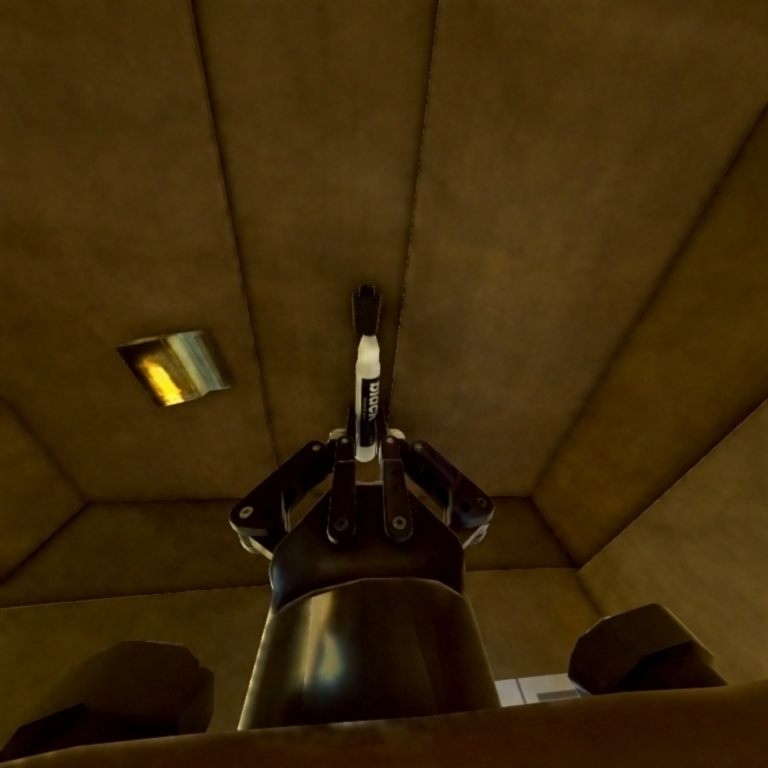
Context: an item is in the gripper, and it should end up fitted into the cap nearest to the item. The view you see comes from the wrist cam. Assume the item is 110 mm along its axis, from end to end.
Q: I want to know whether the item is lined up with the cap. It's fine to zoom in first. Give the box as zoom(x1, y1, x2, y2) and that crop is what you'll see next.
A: zoom(320, 300, 420, 400)
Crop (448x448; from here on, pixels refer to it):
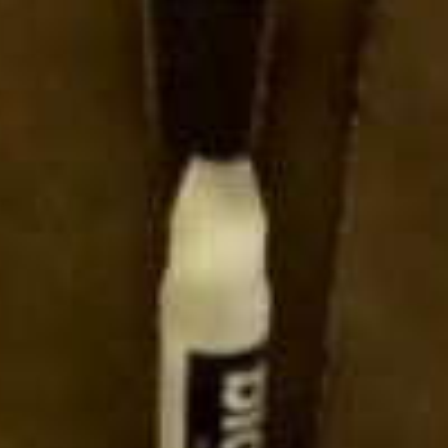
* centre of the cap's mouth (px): [203, 139]
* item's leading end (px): [221, 156]
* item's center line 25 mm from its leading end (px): [214, 308]
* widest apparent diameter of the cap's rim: 100 px
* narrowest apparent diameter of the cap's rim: 28 px
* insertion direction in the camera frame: [0.08, -0.88, -0.48]
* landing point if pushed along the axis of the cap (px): [221, 140]
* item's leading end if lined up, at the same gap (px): [203, 155]
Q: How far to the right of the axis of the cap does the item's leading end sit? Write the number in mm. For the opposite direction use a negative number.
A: 2.7
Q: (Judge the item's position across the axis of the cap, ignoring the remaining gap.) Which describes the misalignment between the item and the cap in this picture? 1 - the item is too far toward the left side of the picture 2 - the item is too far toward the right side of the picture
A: 2
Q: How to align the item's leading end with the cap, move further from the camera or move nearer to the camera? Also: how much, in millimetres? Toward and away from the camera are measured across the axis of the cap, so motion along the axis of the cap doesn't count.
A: Can't tell exactly from this view: somewhere between 6.0 mm nearer and 4.0 mm further. I'd look again from closer, or from another side.
